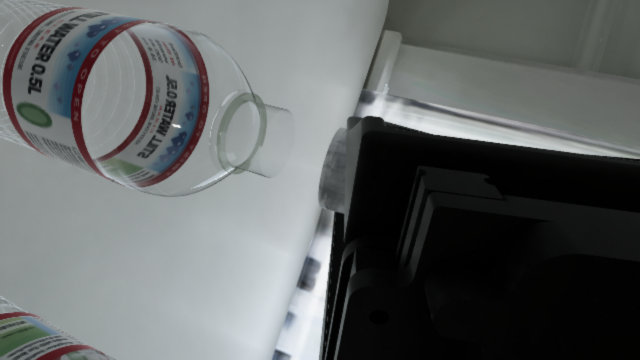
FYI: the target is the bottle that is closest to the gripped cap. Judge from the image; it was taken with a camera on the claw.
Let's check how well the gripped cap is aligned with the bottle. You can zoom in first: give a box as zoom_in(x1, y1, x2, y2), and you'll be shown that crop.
zoom_in(180, 30, 380, 230)
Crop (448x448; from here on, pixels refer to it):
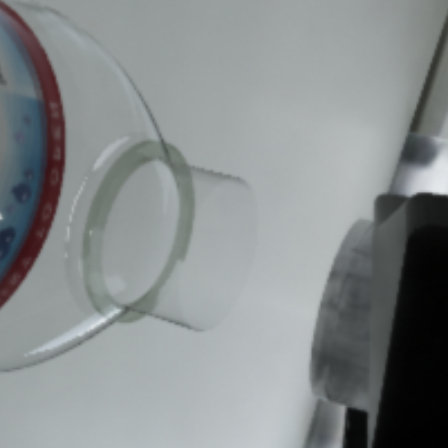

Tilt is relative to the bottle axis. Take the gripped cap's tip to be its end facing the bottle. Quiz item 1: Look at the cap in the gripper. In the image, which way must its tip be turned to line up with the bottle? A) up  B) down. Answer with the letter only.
A

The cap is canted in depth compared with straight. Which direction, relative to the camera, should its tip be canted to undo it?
Away from the camera

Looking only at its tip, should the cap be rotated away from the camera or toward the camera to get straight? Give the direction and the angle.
Away from the camera, 5°

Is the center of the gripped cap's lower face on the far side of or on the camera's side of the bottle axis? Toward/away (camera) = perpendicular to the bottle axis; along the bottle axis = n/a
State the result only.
far side
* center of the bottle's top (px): [147, 234]
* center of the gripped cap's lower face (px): [341, 309]
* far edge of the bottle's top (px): [190, 247]
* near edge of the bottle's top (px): [95, 218]
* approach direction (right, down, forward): [-0.90, -0.28, 0.32]
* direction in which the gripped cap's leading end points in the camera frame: [-0.94, -0.25, 0.24]
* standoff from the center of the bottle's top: 32.9 mm
